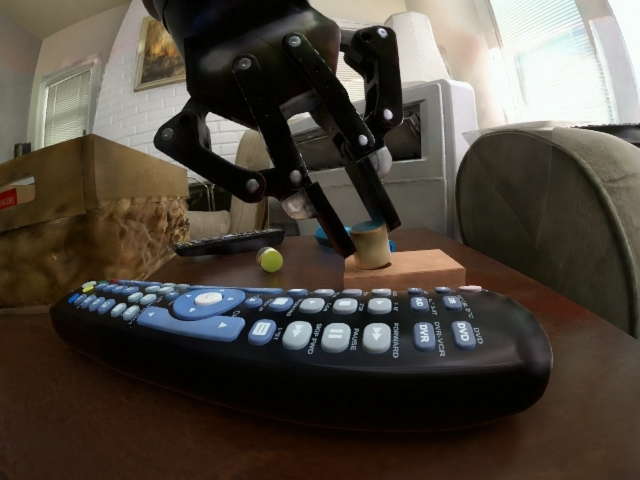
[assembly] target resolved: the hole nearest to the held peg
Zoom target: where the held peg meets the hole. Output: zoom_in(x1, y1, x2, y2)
zoom_in(320, 210, 420, 310)
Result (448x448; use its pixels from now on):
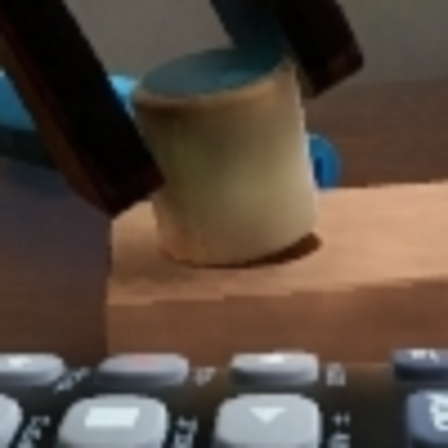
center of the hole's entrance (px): (239, 245)
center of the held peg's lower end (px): (240, 230)
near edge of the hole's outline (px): (240, 268)
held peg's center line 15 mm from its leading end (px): (215, 105)
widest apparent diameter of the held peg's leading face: 161 px
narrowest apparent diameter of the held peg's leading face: 65 px
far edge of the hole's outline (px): (238, 224)
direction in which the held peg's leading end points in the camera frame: [0.25, 0.92, 0.29]
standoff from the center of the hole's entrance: 2.7 mm
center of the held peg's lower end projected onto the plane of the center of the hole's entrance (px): (241, 252)

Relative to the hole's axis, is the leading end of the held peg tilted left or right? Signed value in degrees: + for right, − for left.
8

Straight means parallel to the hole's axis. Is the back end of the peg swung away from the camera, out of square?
No

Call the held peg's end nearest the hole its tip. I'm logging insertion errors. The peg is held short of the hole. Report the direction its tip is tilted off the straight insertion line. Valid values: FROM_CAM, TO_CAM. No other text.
FROM_CAM

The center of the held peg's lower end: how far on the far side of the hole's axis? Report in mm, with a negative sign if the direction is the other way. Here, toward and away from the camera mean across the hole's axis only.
-3.3

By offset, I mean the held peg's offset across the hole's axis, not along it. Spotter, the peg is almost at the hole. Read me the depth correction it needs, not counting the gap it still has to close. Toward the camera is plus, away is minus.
-3.3 mm
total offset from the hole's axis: 3.3 mm
